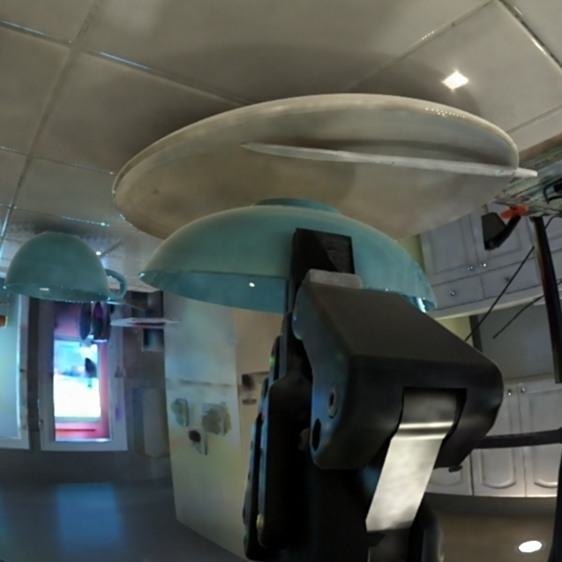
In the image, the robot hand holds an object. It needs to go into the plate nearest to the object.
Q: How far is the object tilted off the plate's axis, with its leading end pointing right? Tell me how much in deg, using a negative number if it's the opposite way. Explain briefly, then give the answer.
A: Leading end at (295, 214)
10 mm back along its center line: (293, 232)
If it were straight, that would be at (296, 232)
The difference has a component of 3.2 px left
At about 1.95 px/mm, that's 3.2 / 1.95 = 1.6 mm
Its tail end leans asin(1.6 / 10) = 9° that way, so its leading end points right
=> 9
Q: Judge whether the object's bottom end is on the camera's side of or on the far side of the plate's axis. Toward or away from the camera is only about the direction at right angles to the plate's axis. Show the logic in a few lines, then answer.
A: Leading end at (295, 214), plate at (318, 209)
Gap along the axis ≈ 4.8 mm
Pushed straight in, it lands at (294, 205)
Its miss has a component of 6.0 px towards the camera
Scale that way ≈ 0.59 px/mm
Offset = 6.0 / 0.59 = 10.2 mm
=> Camera's side
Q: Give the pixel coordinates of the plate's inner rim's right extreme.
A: (499, 190)
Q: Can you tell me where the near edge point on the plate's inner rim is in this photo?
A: (316, 109)
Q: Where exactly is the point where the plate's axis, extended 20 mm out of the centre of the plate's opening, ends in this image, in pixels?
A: (321, 244)
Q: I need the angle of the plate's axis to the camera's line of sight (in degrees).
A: 72 deg
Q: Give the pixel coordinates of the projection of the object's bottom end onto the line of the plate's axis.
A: (319, 217)
